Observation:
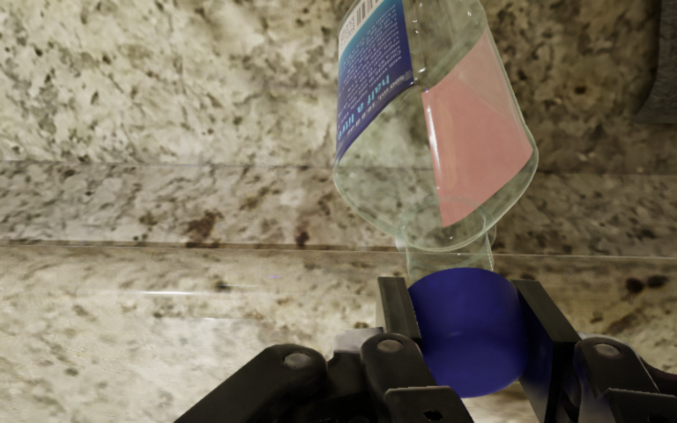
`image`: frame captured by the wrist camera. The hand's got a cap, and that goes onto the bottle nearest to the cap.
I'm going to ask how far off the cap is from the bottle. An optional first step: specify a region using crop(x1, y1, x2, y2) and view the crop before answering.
crop(280, 113, 590, 423)
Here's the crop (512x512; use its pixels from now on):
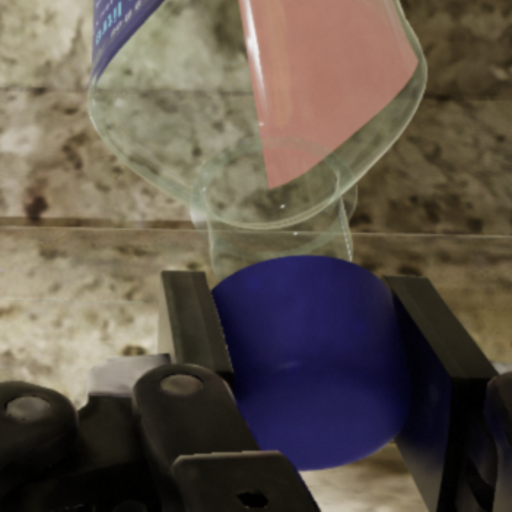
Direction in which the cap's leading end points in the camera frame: [0.01, -0.68, 0.73]
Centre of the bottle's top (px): [281, 256]
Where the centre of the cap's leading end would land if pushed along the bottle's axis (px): [278, 225]

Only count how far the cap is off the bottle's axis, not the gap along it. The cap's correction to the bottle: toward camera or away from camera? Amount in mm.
Away from camera, 8 mm.

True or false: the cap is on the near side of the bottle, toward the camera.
True
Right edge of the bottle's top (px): [353, 246]
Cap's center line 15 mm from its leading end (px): [306, 398]
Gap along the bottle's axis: 21 mm
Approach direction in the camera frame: [0.01, -0.66, 0.75]

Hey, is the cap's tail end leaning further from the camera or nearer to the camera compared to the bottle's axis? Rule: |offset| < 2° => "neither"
neither
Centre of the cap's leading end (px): [294, 318]
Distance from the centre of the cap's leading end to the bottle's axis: 8 mm
